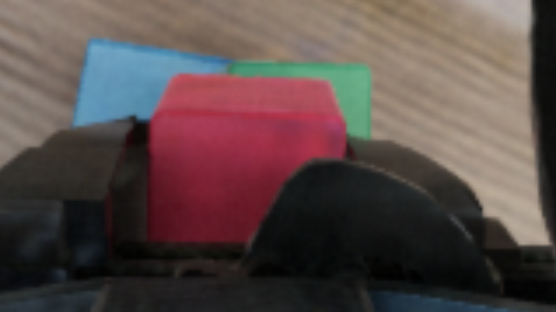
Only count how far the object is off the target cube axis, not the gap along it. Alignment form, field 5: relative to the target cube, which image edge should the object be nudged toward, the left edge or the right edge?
Right edge

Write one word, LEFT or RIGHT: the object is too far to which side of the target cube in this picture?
LEFT

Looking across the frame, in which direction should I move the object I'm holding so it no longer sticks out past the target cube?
To the right.

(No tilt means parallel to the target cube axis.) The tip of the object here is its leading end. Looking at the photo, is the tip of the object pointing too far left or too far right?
It's pointing too far right.

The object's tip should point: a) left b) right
a

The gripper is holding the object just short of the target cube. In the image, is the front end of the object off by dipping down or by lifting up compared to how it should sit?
up

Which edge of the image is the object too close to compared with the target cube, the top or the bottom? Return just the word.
bottom

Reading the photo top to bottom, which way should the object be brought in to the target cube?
Toward the top
